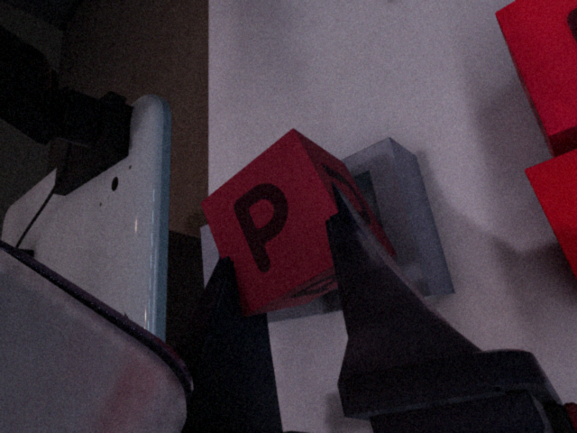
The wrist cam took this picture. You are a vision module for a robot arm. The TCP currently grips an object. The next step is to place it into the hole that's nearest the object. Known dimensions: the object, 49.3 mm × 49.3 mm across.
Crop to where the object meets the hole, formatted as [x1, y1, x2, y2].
[180, 130, 440, 390]
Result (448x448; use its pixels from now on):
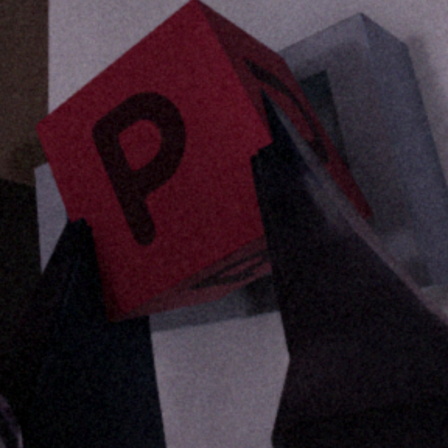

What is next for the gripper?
Swing the object's back end 11° to the far side, pivoting on its leading end. Turn it 15° clockwise, as seen from its back end. Shift the object 0.7 mm to the far side. Then slide it straight in.

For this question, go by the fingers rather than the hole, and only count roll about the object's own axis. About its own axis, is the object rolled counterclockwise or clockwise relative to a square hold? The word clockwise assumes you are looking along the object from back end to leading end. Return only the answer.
counterclockwise

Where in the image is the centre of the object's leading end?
(250, 179)

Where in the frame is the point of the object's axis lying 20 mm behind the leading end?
(216, 172)

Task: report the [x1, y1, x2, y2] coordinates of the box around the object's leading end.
[150, 56, 375, 300]

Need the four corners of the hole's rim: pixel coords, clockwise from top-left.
(188, 128), (326, 68), (369, 253), (212, 286)

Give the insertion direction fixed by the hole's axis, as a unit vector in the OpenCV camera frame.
[0.65, 0.14, 0.74]

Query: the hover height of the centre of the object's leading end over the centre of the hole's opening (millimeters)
9.3 mm
